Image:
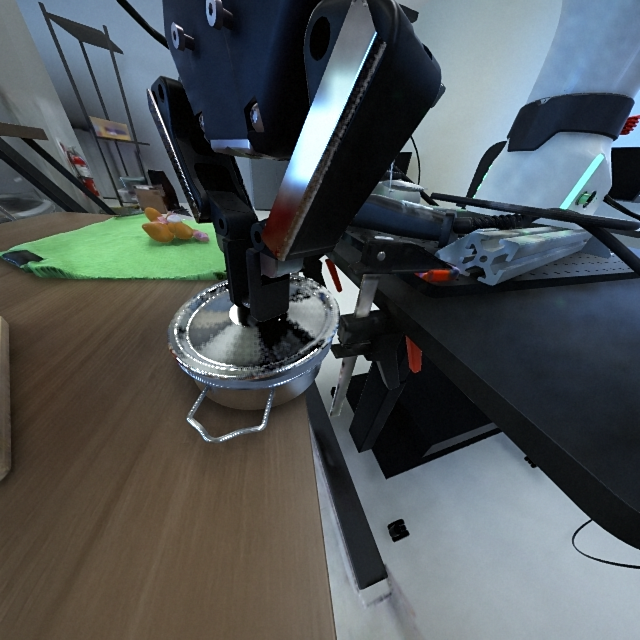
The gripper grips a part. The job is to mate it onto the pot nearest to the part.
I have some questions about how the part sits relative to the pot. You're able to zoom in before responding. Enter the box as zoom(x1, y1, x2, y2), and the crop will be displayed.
zoom(70, 200, 380, 510)
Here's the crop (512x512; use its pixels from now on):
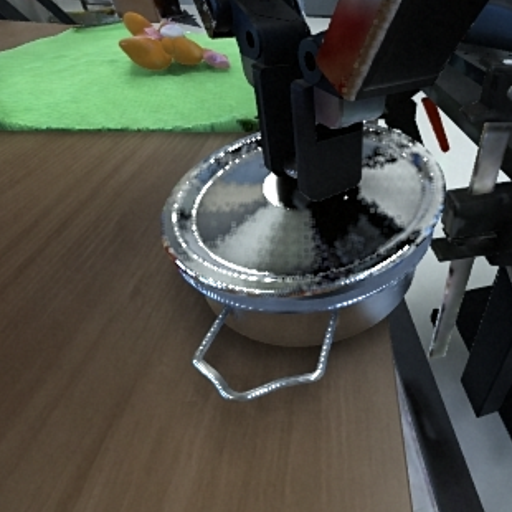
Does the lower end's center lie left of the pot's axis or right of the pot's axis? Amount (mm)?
Right, 1 mm
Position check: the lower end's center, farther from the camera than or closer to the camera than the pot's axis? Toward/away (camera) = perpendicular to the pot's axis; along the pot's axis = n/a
Closer
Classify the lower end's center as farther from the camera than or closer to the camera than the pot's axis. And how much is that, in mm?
Closer, 4 mm
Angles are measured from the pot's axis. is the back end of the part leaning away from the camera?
no
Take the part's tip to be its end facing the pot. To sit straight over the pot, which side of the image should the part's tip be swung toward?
Left
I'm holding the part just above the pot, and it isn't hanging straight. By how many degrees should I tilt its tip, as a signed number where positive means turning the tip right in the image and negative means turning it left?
-6°
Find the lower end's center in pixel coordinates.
[314, 189]
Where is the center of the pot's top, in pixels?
[313, 208]
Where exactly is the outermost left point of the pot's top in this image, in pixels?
[172, 219]
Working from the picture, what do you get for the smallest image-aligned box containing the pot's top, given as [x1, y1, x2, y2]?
[169, 151, 433, 311]
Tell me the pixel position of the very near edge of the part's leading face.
[322, 278]
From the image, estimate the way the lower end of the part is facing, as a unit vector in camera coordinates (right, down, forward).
[-0.01, 0.77, 0.63]
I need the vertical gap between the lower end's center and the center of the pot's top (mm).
12 mm
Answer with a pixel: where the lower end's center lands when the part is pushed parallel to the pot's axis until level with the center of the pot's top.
[316, 214]
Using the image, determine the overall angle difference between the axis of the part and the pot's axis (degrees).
7 deg
